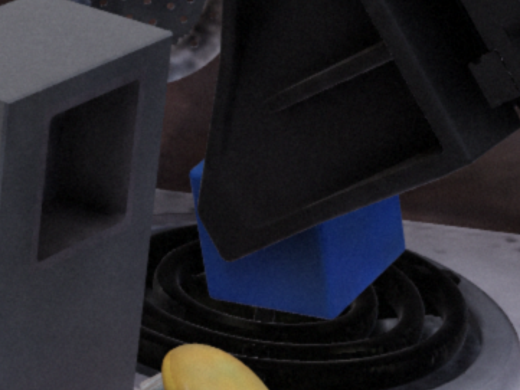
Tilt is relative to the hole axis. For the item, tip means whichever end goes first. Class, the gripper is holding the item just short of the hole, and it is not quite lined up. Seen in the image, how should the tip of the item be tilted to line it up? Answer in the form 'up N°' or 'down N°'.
up 8°

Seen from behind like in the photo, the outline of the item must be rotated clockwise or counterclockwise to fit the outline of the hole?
clockwise

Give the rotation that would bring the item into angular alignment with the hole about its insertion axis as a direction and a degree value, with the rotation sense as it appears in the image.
clockwise 12 deg

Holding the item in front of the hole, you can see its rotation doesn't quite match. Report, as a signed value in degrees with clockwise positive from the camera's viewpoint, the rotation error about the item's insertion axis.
-12 degrees

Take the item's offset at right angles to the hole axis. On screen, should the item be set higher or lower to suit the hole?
lower

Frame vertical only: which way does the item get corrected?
Toward the bottom

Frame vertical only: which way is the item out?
Toward the top

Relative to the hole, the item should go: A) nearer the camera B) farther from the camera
B

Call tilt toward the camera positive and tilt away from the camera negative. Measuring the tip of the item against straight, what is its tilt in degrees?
-5°
